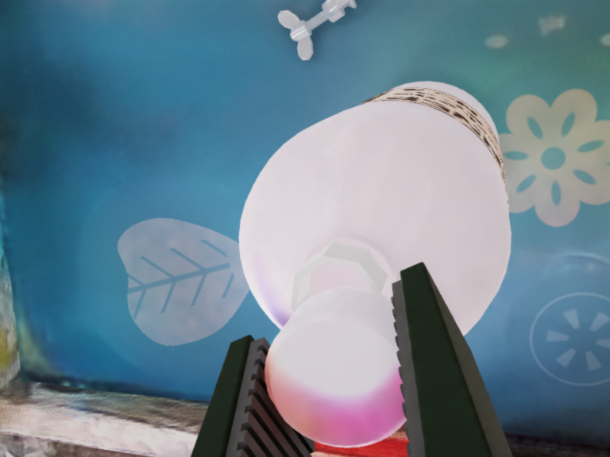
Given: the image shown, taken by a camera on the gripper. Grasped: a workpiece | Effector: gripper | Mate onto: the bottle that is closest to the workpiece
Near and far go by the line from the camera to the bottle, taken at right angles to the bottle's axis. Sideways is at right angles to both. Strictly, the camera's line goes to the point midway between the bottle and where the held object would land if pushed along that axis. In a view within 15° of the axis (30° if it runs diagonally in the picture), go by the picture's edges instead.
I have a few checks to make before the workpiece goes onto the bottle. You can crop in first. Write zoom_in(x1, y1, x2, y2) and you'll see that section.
zoom_in(260, 197, 520, 457)
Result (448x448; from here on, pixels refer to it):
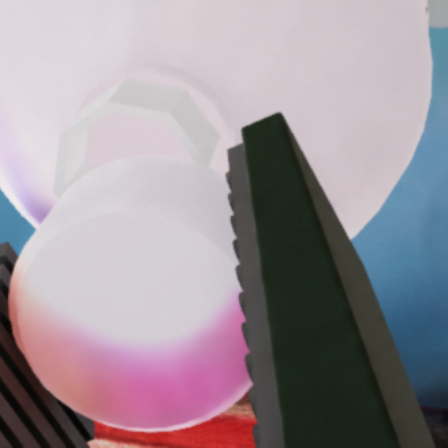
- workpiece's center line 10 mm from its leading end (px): (144, 298)
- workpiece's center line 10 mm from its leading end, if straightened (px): (140, 304)
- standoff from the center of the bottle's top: 24.9 mm
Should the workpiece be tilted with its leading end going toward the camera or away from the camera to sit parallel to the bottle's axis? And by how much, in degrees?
toward, 5.0°
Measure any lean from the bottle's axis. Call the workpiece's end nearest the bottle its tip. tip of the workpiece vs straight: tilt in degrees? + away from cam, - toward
+5.0°
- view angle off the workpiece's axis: 22.3°
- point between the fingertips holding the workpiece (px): (154, 278)
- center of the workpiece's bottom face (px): (157, 265)
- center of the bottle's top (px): (129, 178)
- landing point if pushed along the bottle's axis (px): (191, 187)
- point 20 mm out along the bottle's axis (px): (95, 237)
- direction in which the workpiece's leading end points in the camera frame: [0.21, -0.18, 0.96]
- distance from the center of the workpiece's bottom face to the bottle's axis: 8.5 mm
